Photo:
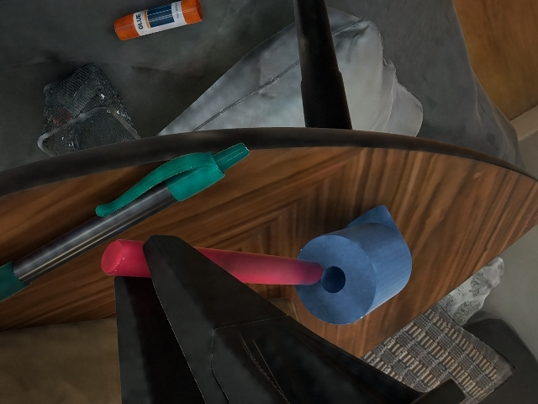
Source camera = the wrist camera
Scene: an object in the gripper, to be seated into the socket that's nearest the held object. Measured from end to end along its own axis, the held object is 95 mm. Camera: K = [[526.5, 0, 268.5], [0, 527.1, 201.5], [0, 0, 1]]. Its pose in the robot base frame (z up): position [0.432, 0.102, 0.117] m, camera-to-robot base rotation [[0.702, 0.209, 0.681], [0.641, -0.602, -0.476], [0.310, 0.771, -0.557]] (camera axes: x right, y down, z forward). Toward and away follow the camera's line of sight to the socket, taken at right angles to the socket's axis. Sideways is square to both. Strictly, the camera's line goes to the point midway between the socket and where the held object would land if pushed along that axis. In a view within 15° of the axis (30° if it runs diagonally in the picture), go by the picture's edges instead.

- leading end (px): (315, 272)
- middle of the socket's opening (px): (333, 279)
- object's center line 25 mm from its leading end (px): (277, 269)
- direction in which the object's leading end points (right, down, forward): [0.60, 0.15, 0.79]
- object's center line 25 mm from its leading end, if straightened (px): (283, 285)
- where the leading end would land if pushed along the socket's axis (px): (317, 271)
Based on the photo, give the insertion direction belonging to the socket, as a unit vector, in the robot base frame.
[0.93, -0.03, -0.36]
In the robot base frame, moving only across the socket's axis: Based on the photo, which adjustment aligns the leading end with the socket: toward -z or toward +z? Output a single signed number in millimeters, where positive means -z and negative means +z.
-5.6
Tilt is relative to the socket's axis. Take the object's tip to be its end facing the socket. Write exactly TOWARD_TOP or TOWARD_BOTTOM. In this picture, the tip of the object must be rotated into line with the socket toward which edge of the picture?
TOWARD_TOP
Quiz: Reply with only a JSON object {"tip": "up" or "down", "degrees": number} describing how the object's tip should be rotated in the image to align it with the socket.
{"tip": "up", "degrees": 14}
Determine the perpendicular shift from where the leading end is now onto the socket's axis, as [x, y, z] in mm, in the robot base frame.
[2.3, 3.6, 5.6]
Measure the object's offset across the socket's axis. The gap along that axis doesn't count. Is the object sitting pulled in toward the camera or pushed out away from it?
Pushed out away from the camera, 4.8 mm.
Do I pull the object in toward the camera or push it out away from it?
Pull it in toward the camera, 4.8 mm.
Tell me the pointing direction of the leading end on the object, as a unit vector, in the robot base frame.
[0.99, -0.08, -0.14]
